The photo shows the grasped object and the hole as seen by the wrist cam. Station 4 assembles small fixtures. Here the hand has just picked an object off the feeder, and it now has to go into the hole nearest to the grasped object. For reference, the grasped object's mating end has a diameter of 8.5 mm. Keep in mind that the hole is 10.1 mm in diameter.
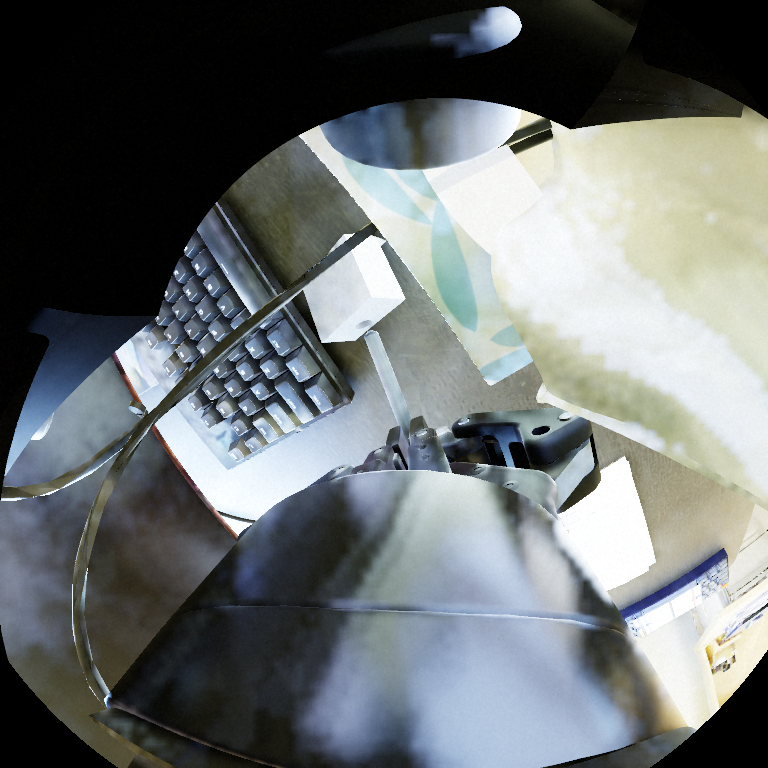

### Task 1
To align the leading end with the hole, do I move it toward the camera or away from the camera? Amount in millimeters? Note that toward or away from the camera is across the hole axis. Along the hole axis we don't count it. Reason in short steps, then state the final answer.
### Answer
Leading end at x=369, y=331, hole at x=363, y=324
Gap along the axis ≈ 1.8 mm
Pushed straight in, it lands at x=368, y=328
Its miss has a component of 5.5 px away from the camera
Scale that way ≈ 0.61 px/mm
Offset = 5.5 / 0.61 = 9.0 mm
So: toward, 9.0 mm
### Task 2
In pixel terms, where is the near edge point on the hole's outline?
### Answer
x=362, y=321
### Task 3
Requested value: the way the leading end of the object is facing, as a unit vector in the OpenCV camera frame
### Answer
[-0.36, -0.92, 0.17]
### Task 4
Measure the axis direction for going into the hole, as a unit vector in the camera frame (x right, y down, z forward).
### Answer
[-0.37, -0.91, 0.17]
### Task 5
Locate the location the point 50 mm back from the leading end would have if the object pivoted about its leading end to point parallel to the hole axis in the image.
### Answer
x=401, y=409
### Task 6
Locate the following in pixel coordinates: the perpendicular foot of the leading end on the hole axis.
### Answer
x=364, y=327
